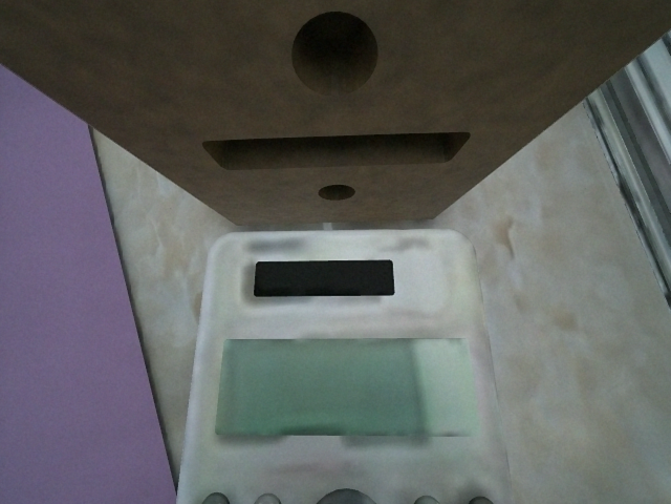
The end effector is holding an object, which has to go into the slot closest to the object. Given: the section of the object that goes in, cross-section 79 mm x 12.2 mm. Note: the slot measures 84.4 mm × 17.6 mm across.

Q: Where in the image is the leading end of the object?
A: (339, 234)

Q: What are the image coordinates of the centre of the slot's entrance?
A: (336, 152)

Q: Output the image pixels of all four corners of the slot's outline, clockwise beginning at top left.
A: (196, 140), (475, 130), (449, 162), (224, 170)

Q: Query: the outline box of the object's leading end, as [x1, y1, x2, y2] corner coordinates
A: [218, 225, 463, 241]

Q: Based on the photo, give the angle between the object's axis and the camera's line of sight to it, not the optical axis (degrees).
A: 72°

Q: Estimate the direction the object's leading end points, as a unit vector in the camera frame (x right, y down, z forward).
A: [-0.01, -0.97, 0.24]

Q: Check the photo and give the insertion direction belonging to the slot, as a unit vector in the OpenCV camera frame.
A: [-0.03, -0.98, 0.18]

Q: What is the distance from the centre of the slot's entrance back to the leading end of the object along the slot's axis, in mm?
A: 28 mm

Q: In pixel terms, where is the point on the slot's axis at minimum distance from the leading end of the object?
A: (338, 234)

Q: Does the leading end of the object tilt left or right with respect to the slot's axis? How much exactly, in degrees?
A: right, 1°

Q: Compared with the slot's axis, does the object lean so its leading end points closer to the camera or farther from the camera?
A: farther

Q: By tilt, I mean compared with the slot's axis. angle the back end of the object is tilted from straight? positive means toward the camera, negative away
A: +4°

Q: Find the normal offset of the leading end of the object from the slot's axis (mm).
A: 0 mm
